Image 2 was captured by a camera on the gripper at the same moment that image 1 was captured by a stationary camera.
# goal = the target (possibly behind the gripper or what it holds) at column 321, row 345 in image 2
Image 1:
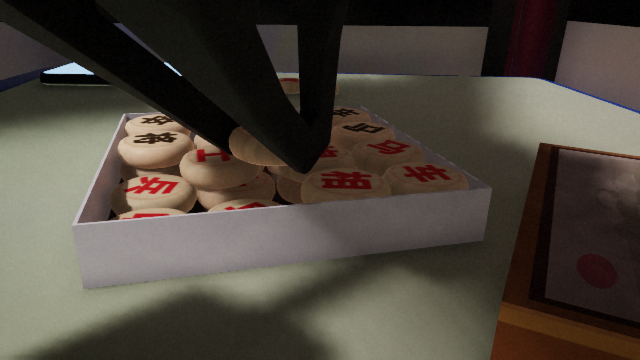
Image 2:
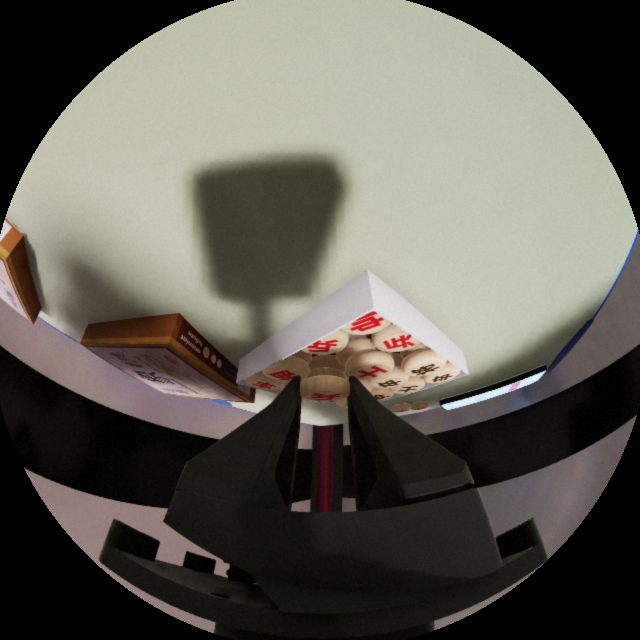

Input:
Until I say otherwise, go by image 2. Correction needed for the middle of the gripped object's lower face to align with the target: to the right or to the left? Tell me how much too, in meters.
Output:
Left, 0.0020 m
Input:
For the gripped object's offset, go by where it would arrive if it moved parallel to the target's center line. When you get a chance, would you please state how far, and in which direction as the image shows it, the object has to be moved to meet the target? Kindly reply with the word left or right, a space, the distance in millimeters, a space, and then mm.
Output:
left 2.0 mm
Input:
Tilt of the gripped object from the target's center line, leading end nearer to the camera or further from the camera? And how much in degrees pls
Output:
Nearer, 1°
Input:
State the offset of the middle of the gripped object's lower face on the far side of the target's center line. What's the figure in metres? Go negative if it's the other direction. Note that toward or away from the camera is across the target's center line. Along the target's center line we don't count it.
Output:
0.0146
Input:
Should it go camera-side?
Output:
Yes.
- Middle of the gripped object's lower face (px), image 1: (274, 155)
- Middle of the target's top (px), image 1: (248, 213)
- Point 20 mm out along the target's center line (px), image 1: (245, 146)
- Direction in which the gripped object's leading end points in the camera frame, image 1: [-0.04, 0.94, 0.34]
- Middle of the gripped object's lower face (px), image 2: (324, 381)
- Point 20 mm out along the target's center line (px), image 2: (320, 386)
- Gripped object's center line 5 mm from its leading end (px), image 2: (324, 391)
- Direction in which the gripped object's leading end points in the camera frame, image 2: [0.01, -0.85, 0.53]
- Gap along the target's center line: 0.0133 m
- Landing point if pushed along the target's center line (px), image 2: (324, 358)
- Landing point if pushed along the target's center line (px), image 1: (274, 195)
